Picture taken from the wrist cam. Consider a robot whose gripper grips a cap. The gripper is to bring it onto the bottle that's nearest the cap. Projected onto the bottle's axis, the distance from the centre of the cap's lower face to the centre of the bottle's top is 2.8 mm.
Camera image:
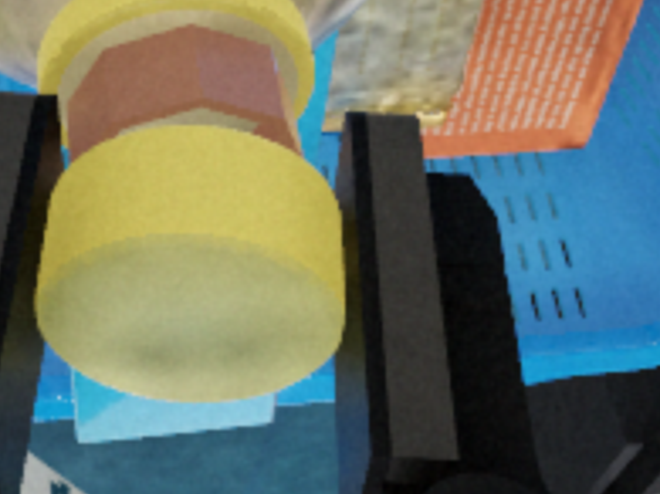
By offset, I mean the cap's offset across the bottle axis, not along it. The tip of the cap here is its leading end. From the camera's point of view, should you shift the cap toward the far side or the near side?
The near side

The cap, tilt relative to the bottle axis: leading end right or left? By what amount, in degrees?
right, 8 deg

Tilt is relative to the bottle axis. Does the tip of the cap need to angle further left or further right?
Further left

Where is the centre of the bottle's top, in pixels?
[189, 176]

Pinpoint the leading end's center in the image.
[194, 212]

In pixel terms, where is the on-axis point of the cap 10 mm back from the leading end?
[190, 297]

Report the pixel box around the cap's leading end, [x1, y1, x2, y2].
[50, 117, 340, 293]

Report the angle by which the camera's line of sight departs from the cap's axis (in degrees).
54 deg

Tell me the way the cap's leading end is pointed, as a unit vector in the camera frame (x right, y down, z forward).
[0.05, -0.70, 0.71]

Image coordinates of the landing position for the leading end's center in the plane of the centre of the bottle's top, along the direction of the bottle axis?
[191, 190]
